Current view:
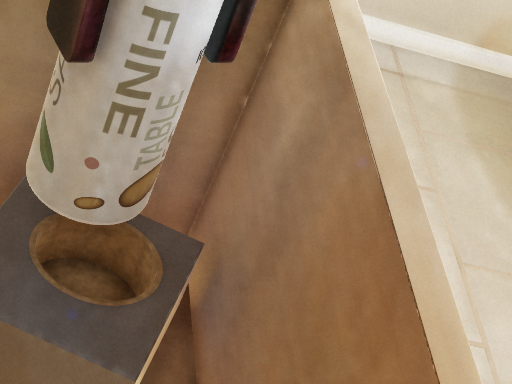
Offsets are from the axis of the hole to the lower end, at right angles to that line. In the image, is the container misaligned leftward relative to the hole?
Yes
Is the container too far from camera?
Yes
